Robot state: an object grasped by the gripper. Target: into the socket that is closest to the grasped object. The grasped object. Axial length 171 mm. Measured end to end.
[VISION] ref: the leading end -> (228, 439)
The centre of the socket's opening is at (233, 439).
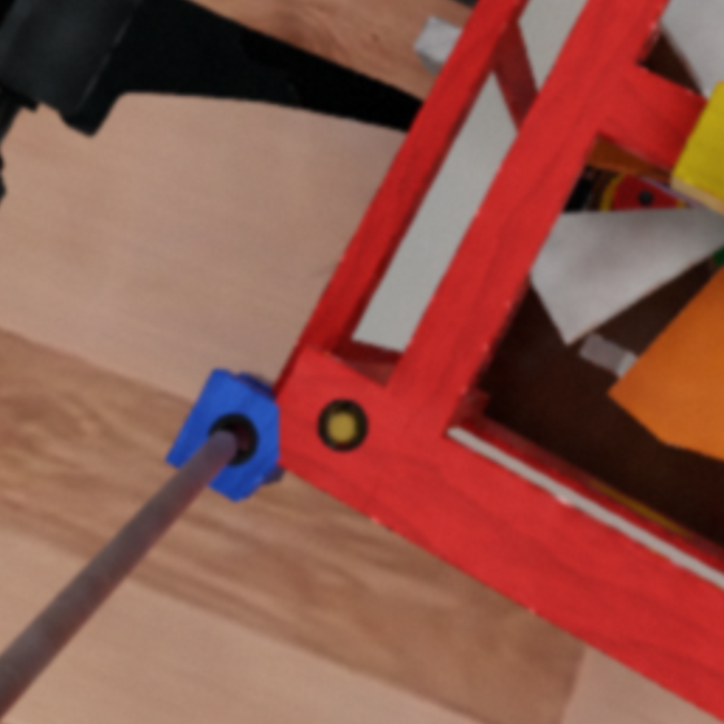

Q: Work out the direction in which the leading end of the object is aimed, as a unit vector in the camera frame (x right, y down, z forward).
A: [0.17, -0.03, 0.99]

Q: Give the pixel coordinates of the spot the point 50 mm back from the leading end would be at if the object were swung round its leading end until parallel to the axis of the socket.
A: (134, 451)

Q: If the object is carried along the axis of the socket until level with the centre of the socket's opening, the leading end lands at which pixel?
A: (233, 438)

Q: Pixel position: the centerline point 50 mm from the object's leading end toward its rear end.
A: (126, 550)

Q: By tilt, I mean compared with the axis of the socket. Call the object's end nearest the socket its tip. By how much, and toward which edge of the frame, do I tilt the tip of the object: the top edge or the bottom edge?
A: 14° toward the bottom edge

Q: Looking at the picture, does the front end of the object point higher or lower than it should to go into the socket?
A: higher

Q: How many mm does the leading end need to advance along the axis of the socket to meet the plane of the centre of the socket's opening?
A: Unclear when looking along the axis: about 0 to 8 mm. A side view would help.

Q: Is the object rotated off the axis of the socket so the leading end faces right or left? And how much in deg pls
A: Right, 1°
